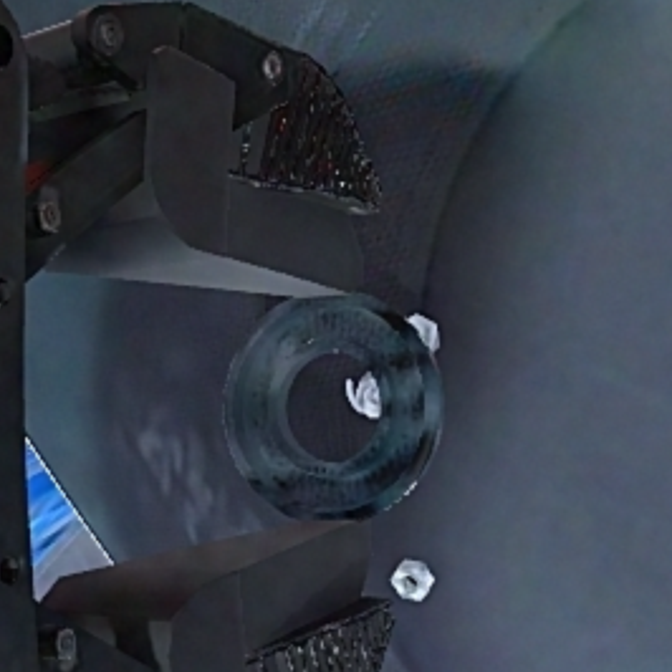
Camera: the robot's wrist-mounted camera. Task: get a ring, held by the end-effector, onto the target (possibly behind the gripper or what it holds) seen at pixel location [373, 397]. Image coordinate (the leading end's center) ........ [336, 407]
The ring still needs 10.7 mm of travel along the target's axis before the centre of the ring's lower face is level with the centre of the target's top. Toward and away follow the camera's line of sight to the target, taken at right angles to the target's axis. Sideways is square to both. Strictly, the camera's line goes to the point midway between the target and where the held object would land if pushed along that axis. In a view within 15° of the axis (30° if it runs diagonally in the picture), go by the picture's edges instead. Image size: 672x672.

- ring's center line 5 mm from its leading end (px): [327, 407]
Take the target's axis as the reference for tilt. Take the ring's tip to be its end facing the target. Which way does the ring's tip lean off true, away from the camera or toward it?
Away
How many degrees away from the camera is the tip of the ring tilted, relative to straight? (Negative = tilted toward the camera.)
19°
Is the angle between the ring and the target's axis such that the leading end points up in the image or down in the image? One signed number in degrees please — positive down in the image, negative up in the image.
12
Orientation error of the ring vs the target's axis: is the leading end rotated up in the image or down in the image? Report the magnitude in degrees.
down, 12 degrees
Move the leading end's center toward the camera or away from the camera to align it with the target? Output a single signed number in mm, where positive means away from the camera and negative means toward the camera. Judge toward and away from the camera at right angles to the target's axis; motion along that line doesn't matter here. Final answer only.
-1.9
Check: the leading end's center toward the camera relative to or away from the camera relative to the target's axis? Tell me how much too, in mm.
away, 1.9 mm
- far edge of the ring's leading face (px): [248, 462]
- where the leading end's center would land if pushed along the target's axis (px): [360, 390]
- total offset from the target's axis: 3.4 mm
